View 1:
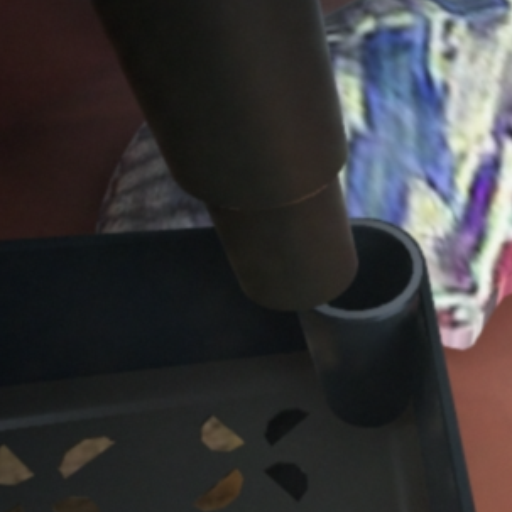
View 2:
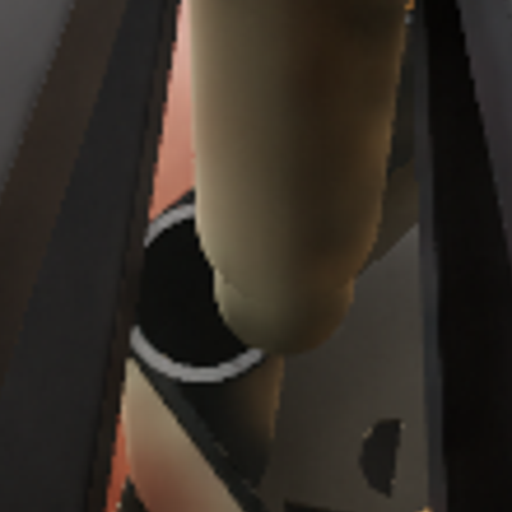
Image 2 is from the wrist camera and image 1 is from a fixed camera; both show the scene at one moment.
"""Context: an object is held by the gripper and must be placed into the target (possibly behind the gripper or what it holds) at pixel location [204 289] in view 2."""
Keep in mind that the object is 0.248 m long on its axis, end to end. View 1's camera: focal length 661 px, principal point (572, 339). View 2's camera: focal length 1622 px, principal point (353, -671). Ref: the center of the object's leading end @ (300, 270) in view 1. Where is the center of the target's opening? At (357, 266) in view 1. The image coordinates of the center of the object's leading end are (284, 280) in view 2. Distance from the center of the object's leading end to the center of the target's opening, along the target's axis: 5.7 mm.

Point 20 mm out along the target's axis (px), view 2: (206, 180)
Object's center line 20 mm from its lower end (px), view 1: (254, 130)
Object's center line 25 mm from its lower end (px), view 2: (290, 168)

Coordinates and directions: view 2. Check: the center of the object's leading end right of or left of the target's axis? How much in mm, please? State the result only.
7.9 mm right

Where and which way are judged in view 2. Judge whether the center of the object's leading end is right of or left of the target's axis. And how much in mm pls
7.9 mm right
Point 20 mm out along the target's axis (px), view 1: (343, 151)
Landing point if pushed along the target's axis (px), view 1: (307, 298)
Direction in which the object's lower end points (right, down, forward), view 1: [-0.10, 0.60, 0.79]

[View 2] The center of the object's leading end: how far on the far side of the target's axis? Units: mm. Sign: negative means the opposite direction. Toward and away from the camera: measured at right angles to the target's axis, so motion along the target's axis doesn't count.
-1.8

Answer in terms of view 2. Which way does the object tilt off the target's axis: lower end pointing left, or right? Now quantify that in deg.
1° right

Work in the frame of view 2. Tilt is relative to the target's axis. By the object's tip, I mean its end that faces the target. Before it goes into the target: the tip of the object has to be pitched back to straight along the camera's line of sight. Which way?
Toward the lens

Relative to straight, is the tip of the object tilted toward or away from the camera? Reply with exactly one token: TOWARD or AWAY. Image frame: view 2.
AWAY
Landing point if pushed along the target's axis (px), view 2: (282, 309)
